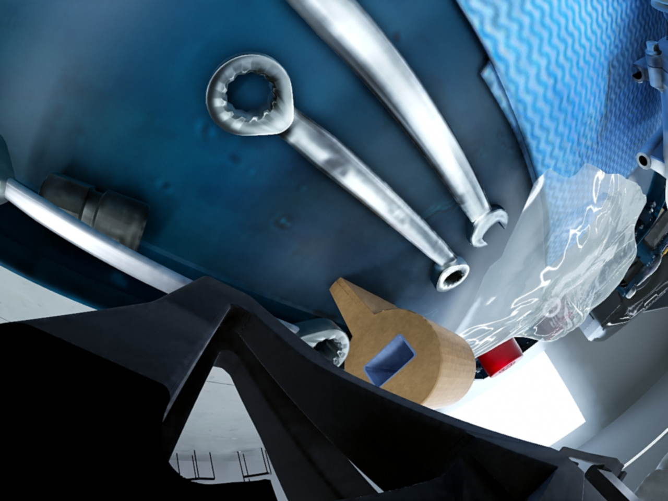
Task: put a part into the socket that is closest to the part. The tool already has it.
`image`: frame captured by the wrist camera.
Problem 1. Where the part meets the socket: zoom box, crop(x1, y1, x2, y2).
crop(290, 290, 450, 450)
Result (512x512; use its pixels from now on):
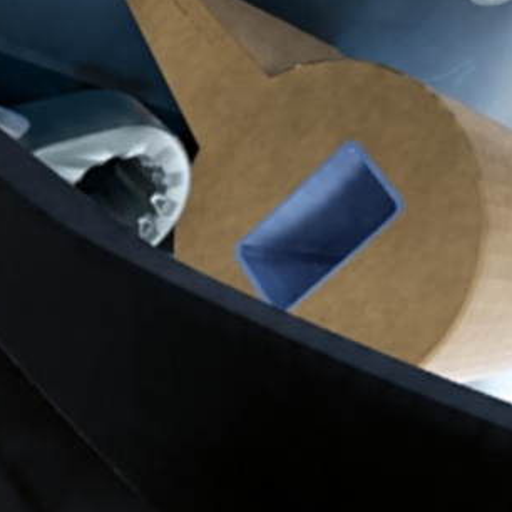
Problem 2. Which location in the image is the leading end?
[159, 202]
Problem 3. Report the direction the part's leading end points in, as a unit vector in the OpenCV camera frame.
[0.72, 0.44, 0.54]
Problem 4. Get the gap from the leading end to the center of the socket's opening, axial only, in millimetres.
24.1
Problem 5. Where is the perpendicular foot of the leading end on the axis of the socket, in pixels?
[194, 208]
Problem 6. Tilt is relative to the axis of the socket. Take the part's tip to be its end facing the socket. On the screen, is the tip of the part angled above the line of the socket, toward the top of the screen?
No
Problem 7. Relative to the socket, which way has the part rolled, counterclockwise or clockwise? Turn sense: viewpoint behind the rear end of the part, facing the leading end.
Counterclockwise
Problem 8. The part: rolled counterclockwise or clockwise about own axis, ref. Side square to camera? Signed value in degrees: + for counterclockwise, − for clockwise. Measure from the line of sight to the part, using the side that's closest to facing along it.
-21
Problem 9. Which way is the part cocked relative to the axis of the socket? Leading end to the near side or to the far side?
Near side
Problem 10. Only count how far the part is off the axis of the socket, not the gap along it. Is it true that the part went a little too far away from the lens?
Yes
